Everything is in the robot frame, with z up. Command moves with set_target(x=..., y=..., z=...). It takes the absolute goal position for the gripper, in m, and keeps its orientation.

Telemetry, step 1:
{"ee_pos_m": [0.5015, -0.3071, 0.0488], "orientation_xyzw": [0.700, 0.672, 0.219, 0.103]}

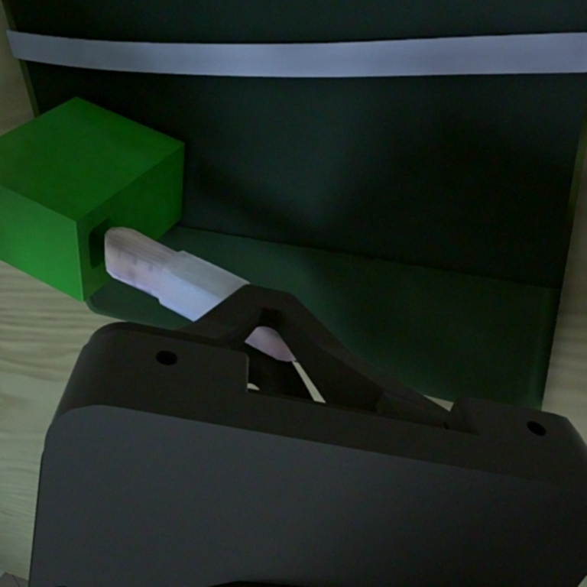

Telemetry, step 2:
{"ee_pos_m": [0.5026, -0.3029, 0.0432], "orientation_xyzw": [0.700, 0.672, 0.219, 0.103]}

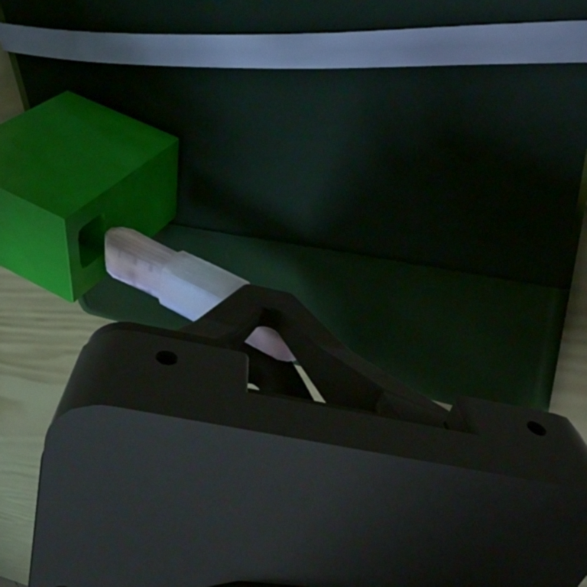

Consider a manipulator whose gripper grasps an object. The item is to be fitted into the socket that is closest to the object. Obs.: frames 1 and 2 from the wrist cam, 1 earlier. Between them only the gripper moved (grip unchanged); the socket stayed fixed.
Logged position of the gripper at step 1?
[0.5015, -0.3071, 0.0488]

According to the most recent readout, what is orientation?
[0.700, 0.672, 0.219, 0.103]

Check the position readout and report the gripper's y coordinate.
-0.3029 m
